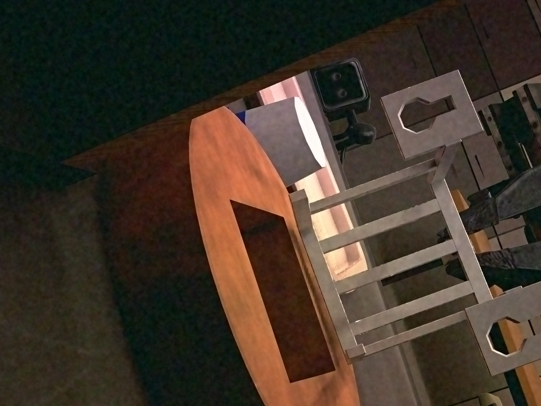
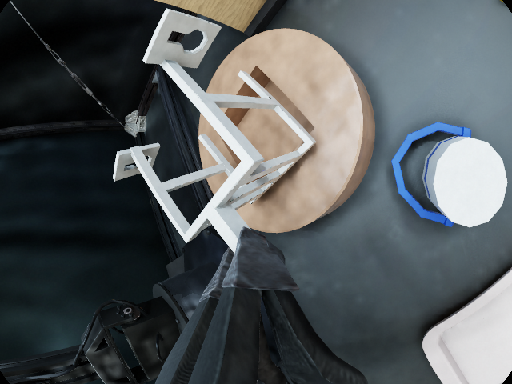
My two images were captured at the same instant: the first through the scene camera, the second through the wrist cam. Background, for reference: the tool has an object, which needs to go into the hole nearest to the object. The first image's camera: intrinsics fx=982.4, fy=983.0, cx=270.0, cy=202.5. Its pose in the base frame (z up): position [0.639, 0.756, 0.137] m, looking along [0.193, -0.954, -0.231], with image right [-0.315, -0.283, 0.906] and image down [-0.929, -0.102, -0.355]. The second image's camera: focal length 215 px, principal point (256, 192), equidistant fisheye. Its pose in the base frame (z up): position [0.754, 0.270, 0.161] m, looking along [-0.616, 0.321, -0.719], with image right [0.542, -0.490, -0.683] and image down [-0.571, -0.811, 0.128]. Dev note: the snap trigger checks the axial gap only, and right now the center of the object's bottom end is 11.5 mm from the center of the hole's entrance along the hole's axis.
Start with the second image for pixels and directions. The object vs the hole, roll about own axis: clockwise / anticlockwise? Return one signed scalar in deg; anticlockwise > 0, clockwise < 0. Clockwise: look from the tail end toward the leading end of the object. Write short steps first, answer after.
Across its leading end, its midline runs from (222, 106) to (283, 175)
Matched to the hole, that would run from (222, 107) to (283, 174)
So it's rolled about 1° clockwise
Final answer: -1
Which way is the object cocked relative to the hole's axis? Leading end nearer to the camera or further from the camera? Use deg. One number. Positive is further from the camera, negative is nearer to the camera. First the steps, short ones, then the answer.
Leading end at (251, 138)
50 mm back along its center line: (200, 147)
If it were straight, that would be at (190, 134)
The difference has a component of 8.6 px nearer to the camera
At about 0.9 px/mm, that's 8.6 / 0.9 = 9.6 mm
Its tail end leans asin(9.6 / 50) = 11° that way, so its leading end points further from the camera
Final answer: 11
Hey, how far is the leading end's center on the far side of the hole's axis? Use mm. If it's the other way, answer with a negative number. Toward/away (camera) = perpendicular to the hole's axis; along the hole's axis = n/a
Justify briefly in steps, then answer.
The second image: leading end at (251, 138), hole at (254, 127)
The first image: leading end at (319, 285), hole at (286, 291)
Let g be the gap along the axis, d the offset away from the second image's camera, and s the offset downward in the second image
s ≈ 8.6 mm
In the second image it looks 1.8 mm out along the axis: 0.69 g + 0.72 d - 0.03 s = 1.8
In the first image it looks 14.0 mm out along the axis: 0.97 g - 0.21 d + 0.14 s = 14.0
Solving: g = 11.4 mm, d = -8.1 mm
Final answer: -8.1
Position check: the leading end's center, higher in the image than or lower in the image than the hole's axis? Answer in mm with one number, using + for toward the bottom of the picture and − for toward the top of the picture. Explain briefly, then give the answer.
Leading end at (251, 138), hole at (254, 127)
Gap along the axis ≈ 11.5 mm
Pushed straight in, it lands at (261, 138)
Its miss has a component of 10.9 px toward the bottom of the picture
Scale that way ≈ 1.27 px/mm
Offset = 10.9 / 1.27 = 8.6 mm
Final answer: 8.6
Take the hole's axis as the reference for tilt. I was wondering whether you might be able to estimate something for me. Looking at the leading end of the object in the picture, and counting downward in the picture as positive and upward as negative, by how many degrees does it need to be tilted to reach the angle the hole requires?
+7°
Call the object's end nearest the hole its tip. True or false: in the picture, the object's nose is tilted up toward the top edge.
True
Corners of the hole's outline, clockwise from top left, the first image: (229, 199), (283, 216), (336, 370), (290, 383)
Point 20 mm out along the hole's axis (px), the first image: (331, 274)
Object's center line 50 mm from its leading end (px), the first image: (431, 245)
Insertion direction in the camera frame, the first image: [-0.91, 0.35, 0.23]
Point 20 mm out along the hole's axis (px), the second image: (236, 124)
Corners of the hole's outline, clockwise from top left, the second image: (256, 65), (315, 127), (253, 192), (215, 128)
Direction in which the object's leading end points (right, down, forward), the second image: [0.54, -0.30, 0.79]
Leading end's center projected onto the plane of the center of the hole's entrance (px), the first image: (295, 294)
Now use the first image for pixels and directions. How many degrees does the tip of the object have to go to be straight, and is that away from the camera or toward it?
13°, away from the camera
